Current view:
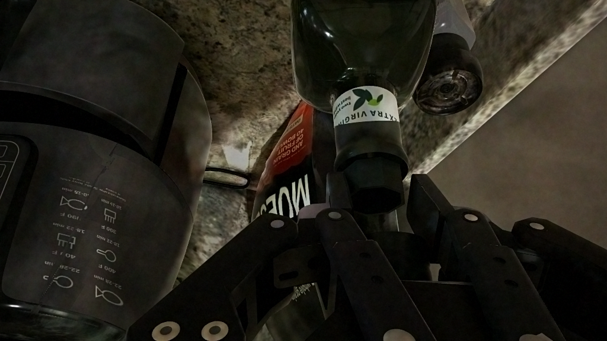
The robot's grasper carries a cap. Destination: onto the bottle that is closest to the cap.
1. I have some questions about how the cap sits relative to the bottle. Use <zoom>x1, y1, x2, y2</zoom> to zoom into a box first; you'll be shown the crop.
<zoom>280, 140, 440, 300</zoom>
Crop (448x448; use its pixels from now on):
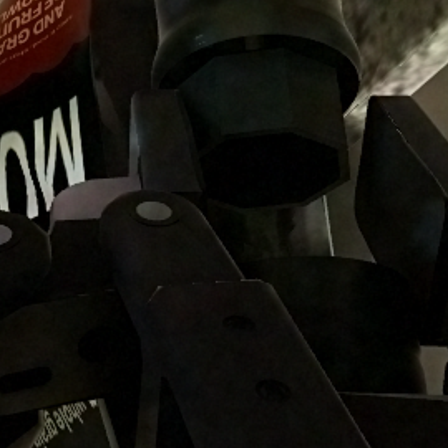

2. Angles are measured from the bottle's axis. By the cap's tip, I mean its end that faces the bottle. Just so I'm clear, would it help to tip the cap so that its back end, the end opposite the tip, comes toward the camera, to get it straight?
Yes

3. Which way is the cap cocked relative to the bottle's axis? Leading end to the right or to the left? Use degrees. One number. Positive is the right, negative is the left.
1.0
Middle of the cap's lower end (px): [292, 296]
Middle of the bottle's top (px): [265, 172]
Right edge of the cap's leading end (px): [411, 289]
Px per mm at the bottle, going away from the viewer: 3.3
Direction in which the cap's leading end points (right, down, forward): [0.01, -0.87, 0.50]
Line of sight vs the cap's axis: 71.1 degrees
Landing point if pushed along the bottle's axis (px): [278, 171]
